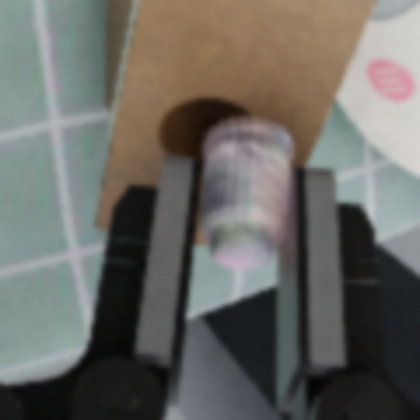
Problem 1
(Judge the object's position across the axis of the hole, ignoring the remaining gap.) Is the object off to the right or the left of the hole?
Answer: It's off to the right.
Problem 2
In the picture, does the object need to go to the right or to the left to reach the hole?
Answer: It needs to go to the left.
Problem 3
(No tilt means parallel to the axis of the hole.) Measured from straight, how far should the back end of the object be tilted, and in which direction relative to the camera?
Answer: 4.6°, toward the camera
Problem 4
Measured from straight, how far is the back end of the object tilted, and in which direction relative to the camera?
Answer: 4.6°, away from the camera
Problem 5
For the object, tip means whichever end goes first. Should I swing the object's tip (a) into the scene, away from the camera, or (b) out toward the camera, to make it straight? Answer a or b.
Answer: a
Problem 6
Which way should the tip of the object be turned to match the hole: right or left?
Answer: Left
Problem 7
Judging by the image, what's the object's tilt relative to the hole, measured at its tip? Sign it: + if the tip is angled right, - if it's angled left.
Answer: 4.1°
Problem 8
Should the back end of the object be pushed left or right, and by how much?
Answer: Right, 4.1°
